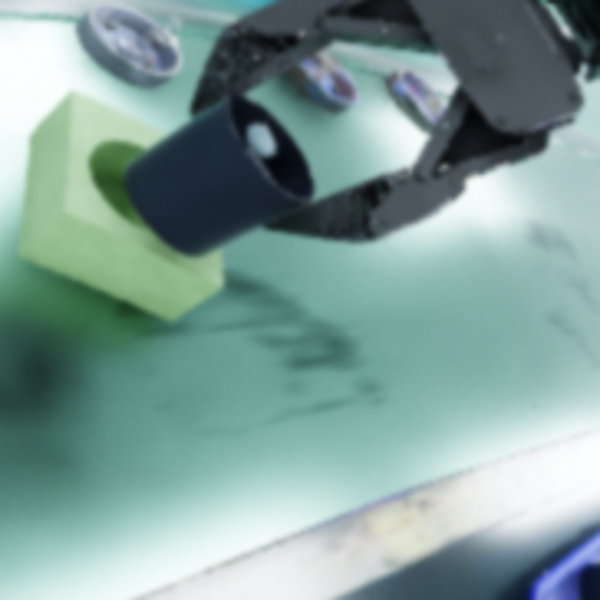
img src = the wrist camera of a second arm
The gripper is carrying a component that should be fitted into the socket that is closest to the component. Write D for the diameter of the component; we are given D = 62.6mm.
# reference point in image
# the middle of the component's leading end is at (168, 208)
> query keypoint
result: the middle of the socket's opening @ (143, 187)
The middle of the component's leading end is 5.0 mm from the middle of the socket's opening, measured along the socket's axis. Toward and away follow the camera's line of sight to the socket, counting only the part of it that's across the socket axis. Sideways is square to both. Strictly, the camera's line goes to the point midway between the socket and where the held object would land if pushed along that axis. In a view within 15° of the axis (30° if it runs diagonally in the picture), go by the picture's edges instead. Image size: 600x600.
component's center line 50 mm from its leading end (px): (243, 164)
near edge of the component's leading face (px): (146, 228)
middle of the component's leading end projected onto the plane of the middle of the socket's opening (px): (162, 212)
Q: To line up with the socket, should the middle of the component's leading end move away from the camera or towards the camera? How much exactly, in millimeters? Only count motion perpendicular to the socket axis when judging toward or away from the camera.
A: Can't tell exactly from this view: somewhere between 2.0 mm away and 15.0 mm away. I'd look again from closer, or from another side.
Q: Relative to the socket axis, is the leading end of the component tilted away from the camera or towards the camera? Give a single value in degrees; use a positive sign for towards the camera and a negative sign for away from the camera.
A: 7
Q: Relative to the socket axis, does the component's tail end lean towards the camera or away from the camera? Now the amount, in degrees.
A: away, 7°
